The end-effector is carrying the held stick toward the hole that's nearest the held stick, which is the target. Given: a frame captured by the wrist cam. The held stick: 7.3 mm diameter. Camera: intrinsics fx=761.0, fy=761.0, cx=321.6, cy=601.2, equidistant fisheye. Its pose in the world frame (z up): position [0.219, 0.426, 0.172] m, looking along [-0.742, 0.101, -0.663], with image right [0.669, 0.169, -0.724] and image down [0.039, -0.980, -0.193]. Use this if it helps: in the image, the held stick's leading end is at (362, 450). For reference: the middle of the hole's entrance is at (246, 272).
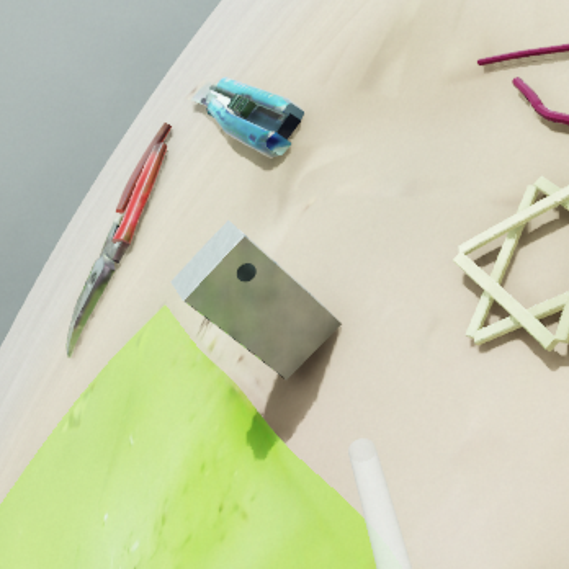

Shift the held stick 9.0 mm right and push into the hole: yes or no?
No. Swing the held stick's rear end 16° right and 4° down in the image, pivoting on its leading end. Then make that move, and push it straight in.
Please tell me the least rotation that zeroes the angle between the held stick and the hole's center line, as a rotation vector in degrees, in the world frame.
[10, 11, 7]
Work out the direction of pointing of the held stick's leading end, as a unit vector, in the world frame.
[-0.63, 0.73, -0.26]
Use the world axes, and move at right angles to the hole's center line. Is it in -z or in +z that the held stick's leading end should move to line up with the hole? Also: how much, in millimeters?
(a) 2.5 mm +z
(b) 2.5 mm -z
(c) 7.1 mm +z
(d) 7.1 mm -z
d
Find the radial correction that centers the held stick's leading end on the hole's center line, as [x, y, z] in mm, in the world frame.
[3.7, 4.1, -7.1]
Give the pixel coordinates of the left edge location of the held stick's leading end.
(347, 451)
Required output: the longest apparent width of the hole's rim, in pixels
21 px
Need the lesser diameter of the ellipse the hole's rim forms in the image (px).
18 px
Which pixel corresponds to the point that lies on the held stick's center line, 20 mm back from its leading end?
(374, 495)
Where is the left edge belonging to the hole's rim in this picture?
(236, 274)
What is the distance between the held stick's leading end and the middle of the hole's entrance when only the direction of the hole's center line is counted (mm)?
124.7 mm
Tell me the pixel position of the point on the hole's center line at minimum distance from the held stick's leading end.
(393, 443)
